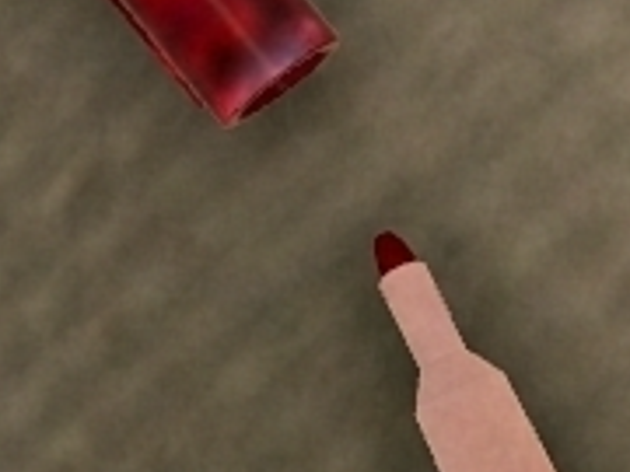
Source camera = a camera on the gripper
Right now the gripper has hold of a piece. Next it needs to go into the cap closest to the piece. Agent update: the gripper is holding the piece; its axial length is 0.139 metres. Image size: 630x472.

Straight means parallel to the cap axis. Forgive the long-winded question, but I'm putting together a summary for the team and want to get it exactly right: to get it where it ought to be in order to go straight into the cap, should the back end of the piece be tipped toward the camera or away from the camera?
Away

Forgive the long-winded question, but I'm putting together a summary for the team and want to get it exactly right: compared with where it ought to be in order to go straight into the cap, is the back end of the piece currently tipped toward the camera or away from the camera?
Toward

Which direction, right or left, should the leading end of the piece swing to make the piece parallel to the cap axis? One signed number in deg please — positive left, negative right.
11

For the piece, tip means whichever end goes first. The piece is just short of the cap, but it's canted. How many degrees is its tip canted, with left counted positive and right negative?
-11°

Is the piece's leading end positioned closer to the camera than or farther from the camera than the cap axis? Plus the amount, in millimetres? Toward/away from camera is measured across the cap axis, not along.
Hard to tell from this view: somewhere between 10 mm closer and 3 mm farther. I'd look again from closer, or from another side.

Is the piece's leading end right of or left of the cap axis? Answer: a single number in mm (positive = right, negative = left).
-2

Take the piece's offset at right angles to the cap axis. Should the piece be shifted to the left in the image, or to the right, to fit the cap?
It should be shifted to the right.
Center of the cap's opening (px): (283, 84)
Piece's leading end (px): (383, 235)
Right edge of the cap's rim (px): (327, 51)
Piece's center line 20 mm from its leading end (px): (464, 403)
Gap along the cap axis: 20 mm
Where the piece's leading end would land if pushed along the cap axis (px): (267, 91)
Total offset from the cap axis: 4 mm
